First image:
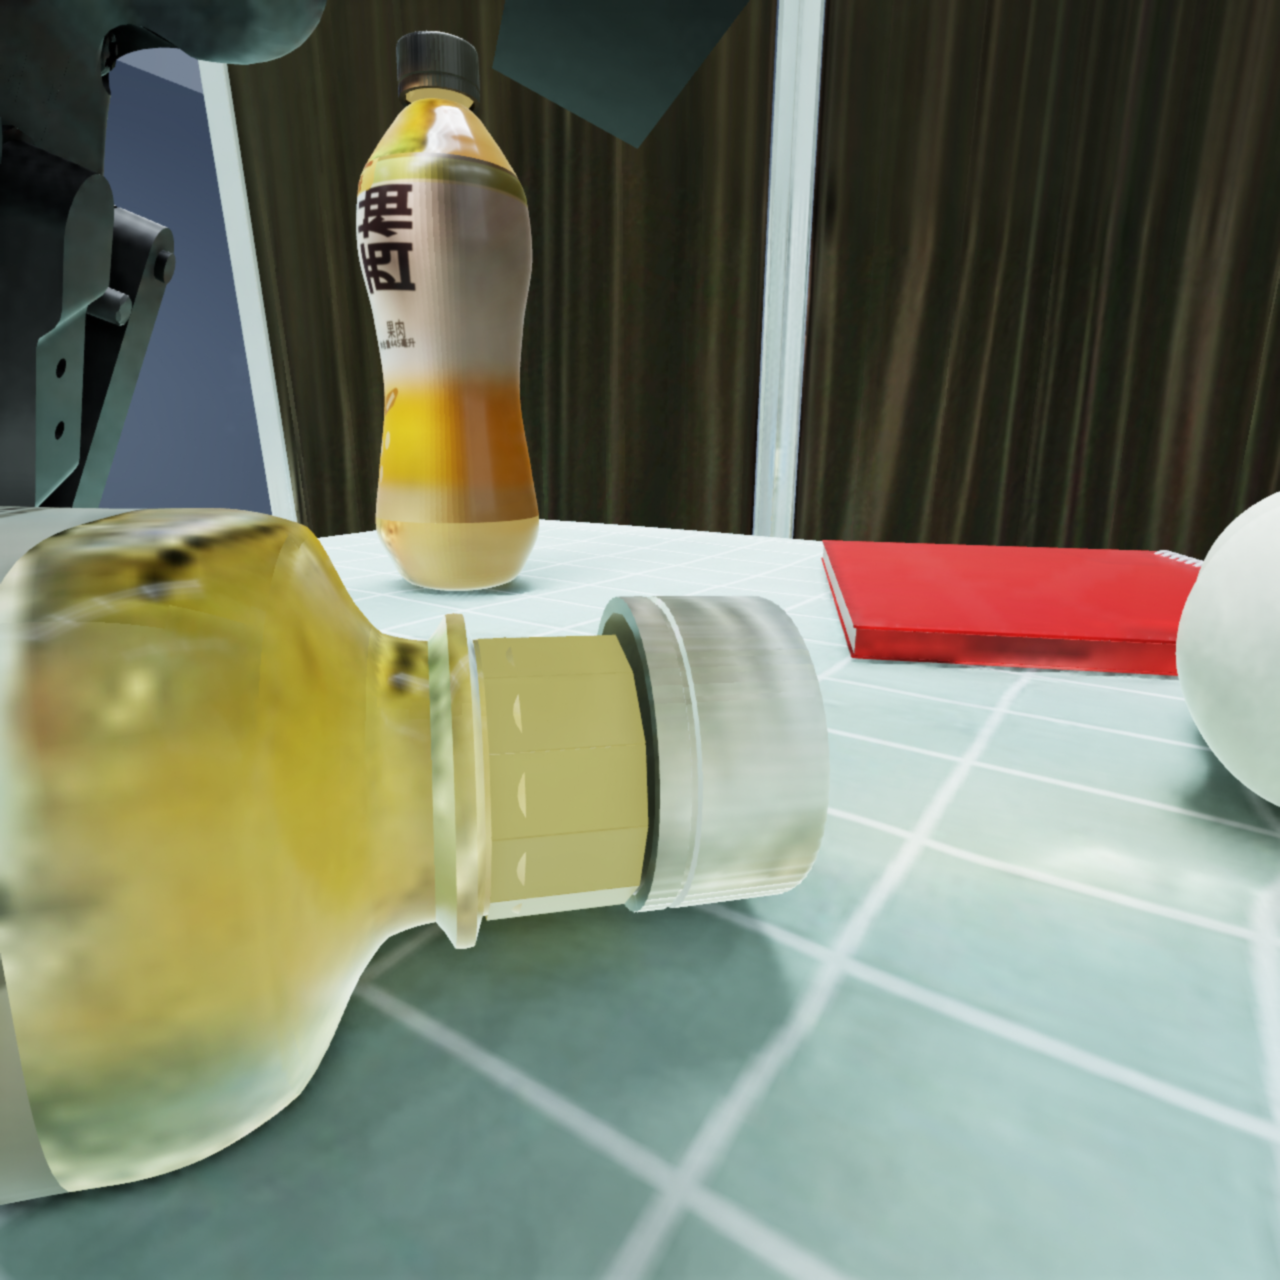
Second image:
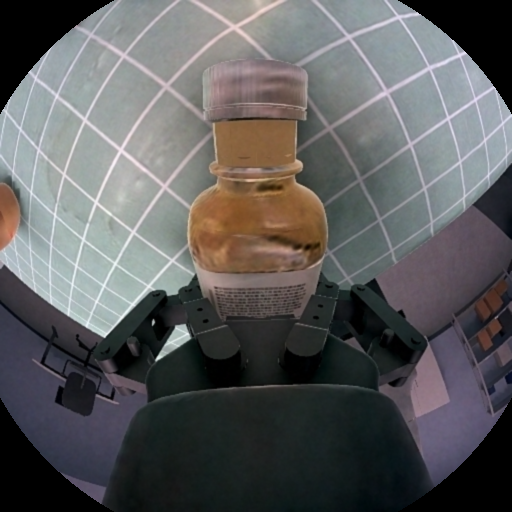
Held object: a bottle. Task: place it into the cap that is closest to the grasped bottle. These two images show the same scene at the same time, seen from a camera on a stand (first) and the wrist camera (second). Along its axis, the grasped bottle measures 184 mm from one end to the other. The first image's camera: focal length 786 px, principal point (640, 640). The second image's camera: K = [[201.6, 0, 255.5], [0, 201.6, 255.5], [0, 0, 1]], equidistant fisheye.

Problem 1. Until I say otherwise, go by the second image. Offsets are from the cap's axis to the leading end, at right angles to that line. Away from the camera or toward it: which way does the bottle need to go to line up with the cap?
toward
